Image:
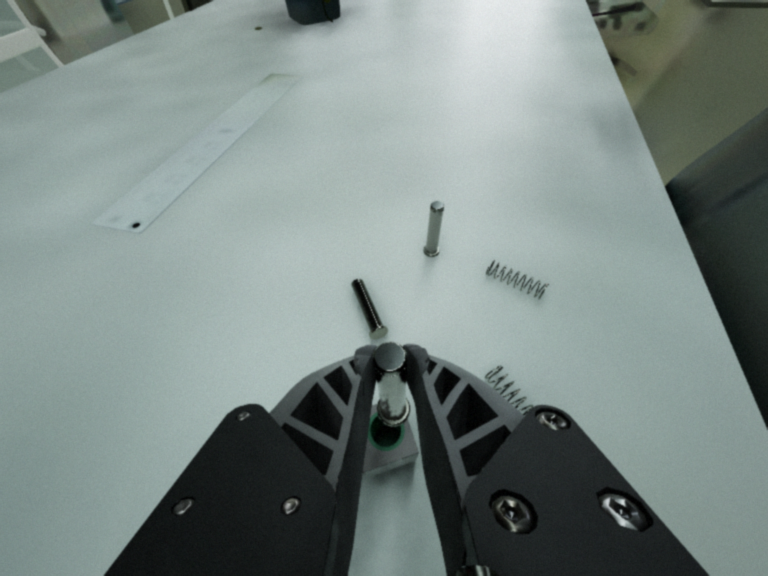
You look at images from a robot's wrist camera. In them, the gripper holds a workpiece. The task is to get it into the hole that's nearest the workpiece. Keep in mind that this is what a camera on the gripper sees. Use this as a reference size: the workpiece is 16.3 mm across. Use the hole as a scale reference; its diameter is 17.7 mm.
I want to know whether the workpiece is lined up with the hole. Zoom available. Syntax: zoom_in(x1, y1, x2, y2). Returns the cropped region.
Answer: zoom_in(340, 320, 470, 450)
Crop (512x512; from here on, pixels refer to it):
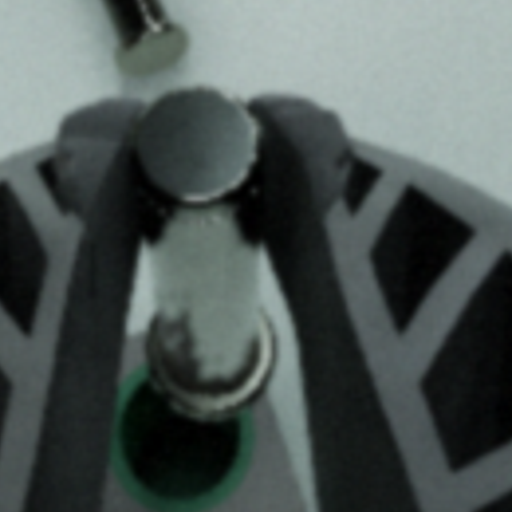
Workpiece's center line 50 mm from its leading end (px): (199, 182)
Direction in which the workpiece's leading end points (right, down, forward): [0.05, 0.63, 0.78]

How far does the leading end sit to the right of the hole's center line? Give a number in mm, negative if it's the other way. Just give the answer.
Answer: +5

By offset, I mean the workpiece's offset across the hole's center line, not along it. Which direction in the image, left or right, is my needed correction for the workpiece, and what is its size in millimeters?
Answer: Left, 5 mm

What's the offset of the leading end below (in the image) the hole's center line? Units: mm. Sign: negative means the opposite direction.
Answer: -4

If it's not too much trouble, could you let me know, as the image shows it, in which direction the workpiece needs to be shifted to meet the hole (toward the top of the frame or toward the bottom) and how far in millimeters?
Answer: Toward the bottom of the frame, 4 mm
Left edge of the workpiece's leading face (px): (146, 352)
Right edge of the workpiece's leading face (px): (276, 350)
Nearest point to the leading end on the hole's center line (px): (170, 382)
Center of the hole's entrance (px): (179, 431)

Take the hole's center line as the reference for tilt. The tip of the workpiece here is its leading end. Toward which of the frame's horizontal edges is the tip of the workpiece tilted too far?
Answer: Toward the bottom edge

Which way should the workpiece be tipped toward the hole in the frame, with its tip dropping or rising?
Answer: rising
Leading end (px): (211, 351)

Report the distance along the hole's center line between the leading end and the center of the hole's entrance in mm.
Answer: Unclear from nearly end-on: probably 24 to 44 mm. A side view would help.
